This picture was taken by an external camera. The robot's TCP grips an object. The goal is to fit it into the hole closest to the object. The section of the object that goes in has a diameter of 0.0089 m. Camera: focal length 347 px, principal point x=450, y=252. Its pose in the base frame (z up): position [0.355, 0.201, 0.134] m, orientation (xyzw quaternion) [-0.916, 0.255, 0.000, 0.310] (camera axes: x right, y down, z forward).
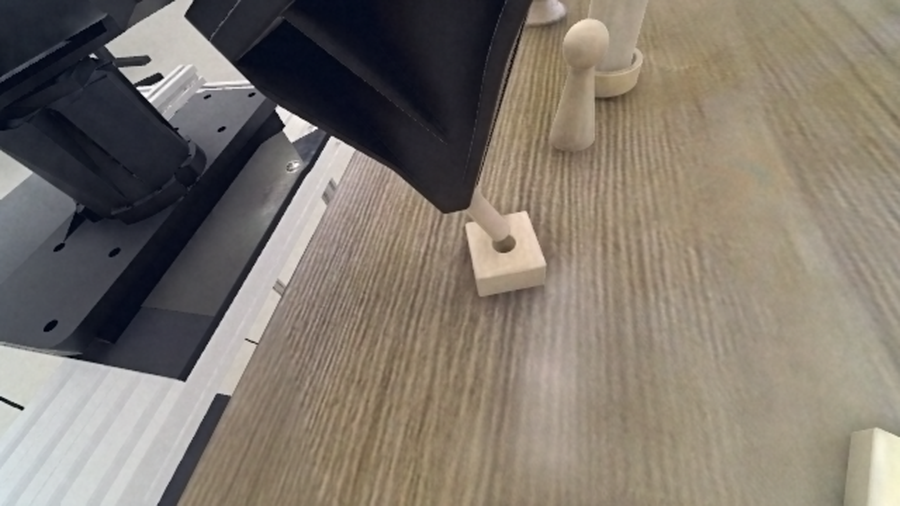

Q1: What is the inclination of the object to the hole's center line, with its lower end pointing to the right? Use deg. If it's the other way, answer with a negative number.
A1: 31

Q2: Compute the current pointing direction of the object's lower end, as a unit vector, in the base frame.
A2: [0.37, -0.40, -0.84]

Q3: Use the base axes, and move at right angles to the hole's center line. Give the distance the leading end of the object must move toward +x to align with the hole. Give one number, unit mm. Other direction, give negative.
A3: 0

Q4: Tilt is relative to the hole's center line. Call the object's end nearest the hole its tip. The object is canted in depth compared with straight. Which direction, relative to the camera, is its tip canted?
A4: Toward the camera

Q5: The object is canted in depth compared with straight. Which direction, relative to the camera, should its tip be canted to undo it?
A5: Away from the camera

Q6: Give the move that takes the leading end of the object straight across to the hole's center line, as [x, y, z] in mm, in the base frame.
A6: [0.2, -0.4, 0.0]

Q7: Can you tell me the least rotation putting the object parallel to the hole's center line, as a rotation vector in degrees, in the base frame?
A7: [24, 22, 0]
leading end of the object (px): x=502, y=233
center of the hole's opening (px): x=503, y=242
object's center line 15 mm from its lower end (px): x=480, y=210
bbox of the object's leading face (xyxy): [493, 225, 511, 242]
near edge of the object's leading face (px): x=501, y=241
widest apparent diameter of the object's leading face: 22 px
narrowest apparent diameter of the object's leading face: 12 px
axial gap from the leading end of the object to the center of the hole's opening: 6 mm
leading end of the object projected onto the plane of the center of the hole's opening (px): x=502, y=242
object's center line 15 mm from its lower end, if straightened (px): x=500, y=208
